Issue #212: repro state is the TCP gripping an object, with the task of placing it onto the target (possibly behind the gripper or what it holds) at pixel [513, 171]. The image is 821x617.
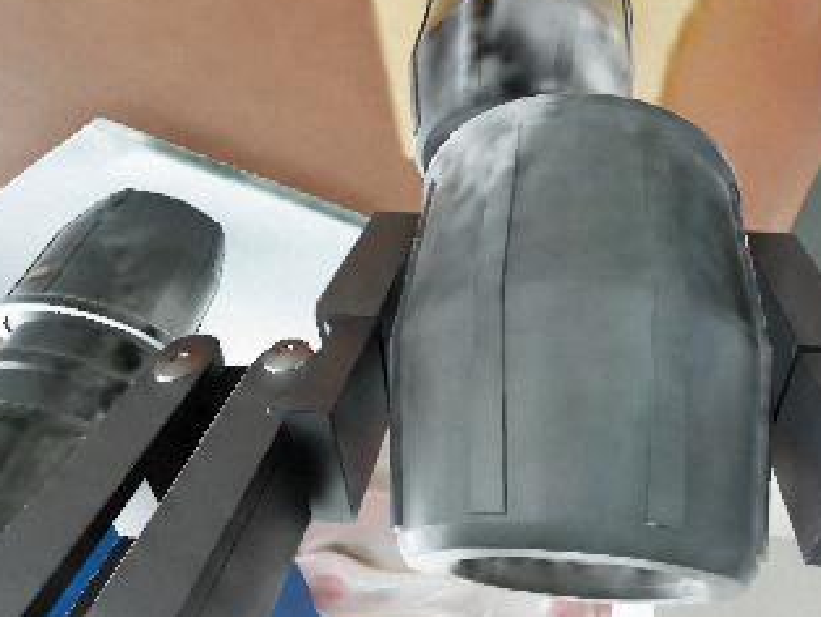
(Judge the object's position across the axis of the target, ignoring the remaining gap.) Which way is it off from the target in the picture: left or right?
Right

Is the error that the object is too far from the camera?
No

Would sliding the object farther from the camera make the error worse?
No
